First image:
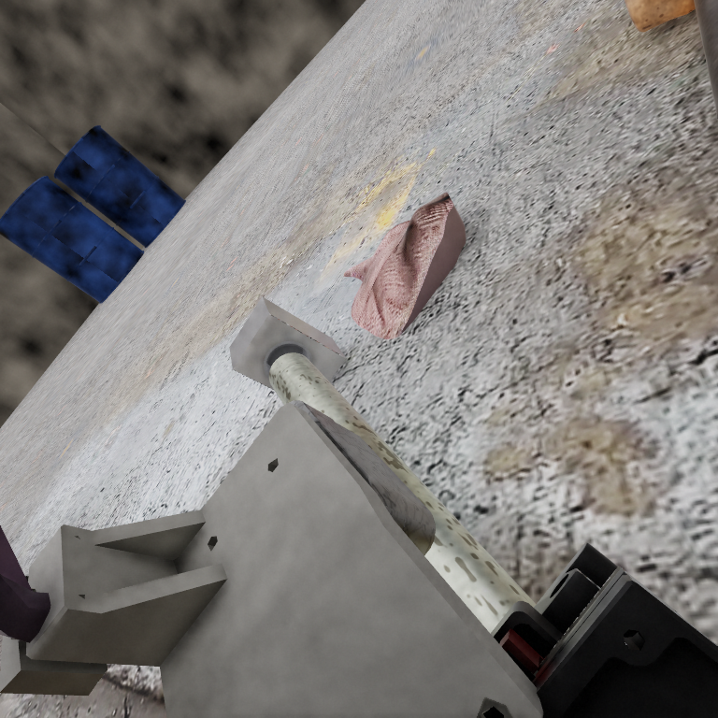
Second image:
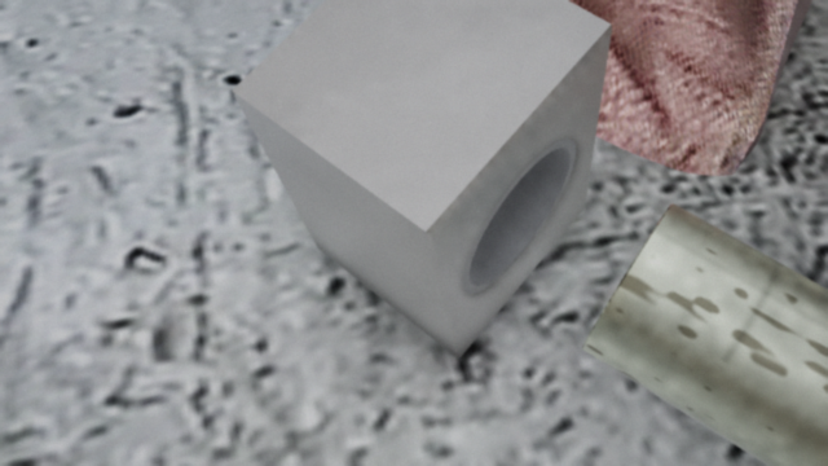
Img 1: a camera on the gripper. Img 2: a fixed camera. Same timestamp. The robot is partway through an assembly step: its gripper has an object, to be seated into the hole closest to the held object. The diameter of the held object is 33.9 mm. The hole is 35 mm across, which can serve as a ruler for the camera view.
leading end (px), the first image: (291, 373)
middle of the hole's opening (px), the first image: (288, 364)
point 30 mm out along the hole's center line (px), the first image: (294, 379)
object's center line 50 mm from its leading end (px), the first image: (312, 401)
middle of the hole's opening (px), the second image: (521, 218)
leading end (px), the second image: (626, 276)
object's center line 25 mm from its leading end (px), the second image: (742, 344)
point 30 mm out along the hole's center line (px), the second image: (640, 300)
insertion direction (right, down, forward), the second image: [-0.75, -0.55, 0.36]
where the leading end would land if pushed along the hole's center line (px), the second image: (524, 207)
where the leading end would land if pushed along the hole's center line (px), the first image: (285, 361)
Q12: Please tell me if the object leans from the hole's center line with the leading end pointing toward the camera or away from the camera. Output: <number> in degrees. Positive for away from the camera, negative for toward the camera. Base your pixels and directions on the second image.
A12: -6
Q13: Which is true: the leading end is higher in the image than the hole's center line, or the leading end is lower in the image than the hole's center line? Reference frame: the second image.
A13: higher
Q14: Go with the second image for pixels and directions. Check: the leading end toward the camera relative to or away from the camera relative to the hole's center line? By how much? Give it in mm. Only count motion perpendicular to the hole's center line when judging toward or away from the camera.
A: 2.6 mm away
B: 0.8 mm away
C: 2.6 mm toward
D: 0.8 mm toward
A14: C
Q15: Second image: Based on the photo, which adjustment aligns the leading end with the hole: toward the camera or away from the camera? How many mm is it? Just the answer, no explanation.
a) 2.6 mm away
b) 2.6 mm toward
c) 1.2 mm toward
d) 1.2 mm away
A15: a
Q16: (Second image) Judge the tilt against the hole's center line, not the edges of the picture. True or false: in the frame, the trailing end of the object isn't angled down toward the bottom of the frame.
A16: True
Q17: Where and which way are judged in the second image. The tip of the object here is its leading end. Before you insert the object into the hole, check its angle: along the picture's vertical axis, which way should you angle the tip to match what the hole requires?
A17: Up
